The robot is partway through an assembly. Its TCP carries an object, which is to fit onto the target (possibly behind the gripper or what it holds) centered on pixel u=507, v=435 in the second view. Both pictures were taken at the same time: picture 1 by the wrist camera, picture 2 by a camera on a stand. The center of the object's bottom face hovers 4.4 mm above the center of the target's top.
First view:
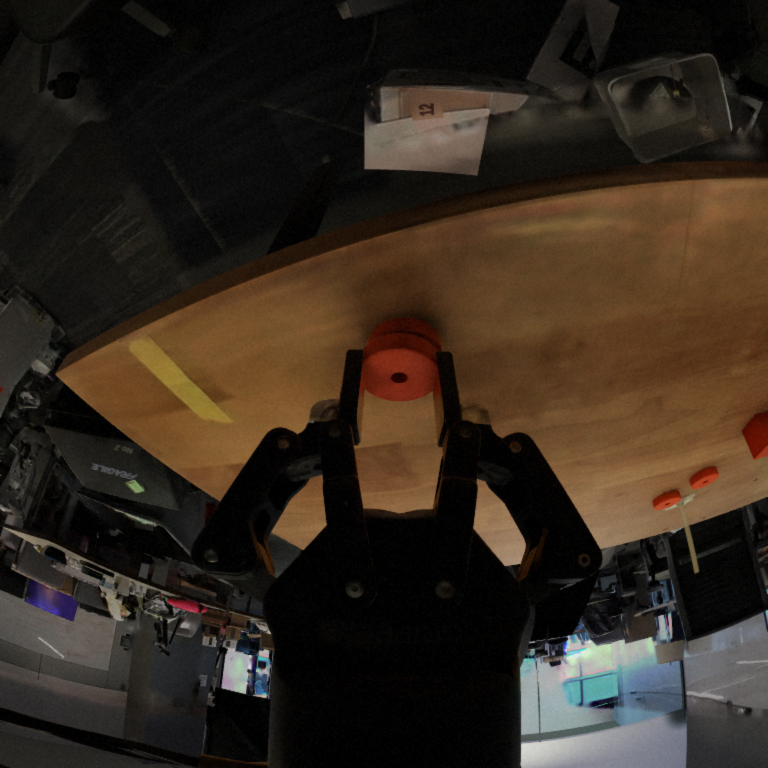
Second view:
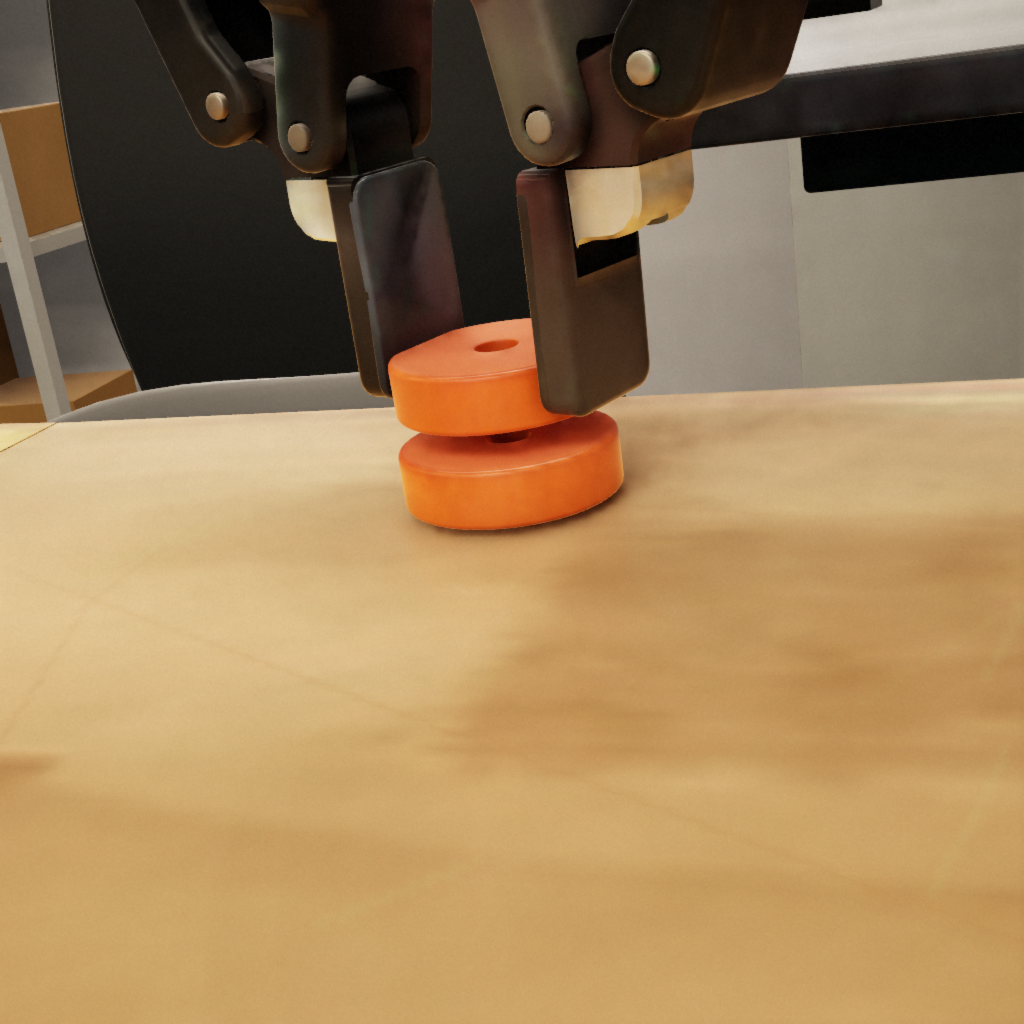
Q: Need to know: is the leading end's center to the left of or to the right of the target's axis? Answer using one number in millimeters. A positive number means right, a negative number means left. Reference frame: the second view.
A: 0.5

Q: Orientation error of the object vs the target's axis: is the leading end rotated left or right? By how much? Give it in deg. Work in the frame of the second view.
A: 1° right

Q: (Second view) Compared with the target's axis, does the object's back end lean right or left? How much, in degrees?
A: 1° left

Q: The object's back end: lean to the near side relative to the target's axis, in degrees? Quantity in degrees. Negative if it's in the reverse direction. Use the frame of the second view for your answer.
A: 1

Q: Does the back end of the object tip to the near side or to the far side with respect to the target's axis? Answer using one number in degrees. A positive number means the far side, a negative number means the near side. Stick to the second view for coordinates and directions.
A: -1

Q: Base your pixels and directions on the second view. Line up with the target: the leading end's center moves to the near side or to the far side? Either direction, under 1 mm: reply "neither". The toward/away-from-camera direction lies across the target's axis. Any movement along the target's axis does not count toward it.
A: Near side

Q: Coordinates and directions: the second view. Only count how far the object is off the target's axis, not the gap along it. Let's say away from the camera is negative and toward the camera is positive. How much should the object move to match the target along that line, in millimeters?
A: +4.3 mm
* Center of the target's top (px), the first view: [404, 359]
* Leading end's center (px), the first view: [399, 360]
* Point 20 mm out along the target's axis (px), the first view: [404, 392]
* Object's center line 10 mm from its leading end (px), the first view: [399, 377]
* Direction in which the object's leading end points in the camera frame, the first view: [0.03, -0.78, 0.62]
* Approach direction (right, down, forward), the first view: [0.03, -0.77, 0.64]
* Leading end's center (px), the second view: [505, 403]
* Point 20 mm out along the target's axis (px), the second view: [491, 318]
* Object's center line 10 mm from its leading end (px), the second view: [497, 346]
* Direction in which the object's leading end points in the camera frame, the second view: [0.14, 0.93, 0.35]
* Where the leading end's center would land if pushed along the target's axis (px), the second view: [509, 428]
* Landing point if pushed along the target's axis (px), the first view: [399, 353]
